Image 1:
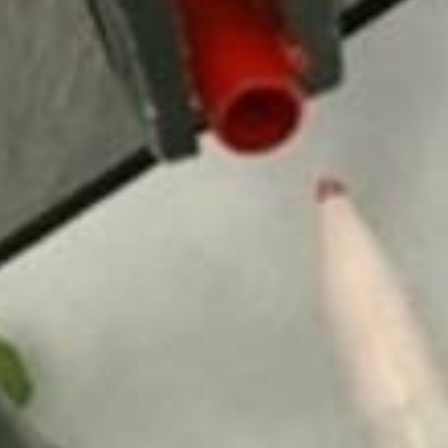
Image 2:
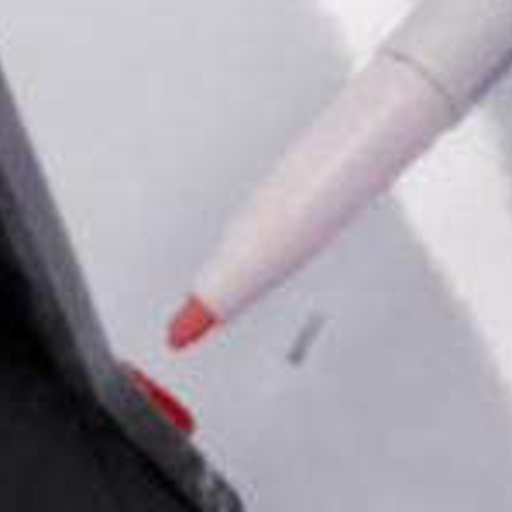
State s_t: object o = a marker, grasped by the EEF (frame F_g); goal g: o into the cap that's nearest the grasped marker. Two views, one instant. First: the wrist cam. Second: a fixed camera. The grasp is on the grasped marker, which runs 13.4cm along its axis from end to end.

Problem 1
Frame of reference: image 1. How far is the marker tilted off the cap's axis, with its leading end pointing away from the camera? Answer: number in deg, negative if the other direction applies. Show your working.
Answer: If it were straight, the marker would be seen about 44° from end-on
It's seen about 50° from end-on
Its back end leans 50 - 44 = 6° farther from the camera, so its leading end points closer to the camera
Answer: -6

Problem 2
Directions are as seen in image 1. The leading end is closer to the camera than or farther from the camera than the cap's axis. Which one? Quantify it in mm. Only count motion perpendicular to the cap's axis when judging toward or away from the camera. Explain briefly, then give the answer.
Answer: Image 1: leading end at [324, 179], cap at [259, 119]
Image 2: leading end at [169, 345], cap at [141, 386]
Let g be the gap along the axis, d the offset away from image 1's camera, and s the offset to the right in image 1
s ≈ 3.1 mm
In image 1 it looks 9.0 mm out along the axis: 0.66 g + 0.75 d - 0.01 s = 9.0
In image 2 it looks 4.1 mm out along the axis: 0.99 g - 0.14 d - 0.06 s = 4.1
Solving: g = 5.4 mm, d = 7.3 mm
Answer: 7.3 mm farther

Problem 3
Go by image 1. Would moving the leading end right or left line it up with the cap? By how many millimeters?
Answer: 3.1 mm left
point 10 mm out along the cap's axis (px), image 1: [289, 176]
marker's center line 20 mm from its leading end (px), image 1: [374, 324]
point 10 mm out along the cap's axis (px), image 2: [210, 282]
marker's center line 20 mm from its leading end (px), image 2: [322, 185]
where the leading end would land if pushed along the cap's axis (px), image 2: [134, 398]
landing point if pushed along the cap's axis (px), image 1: [308, 150]
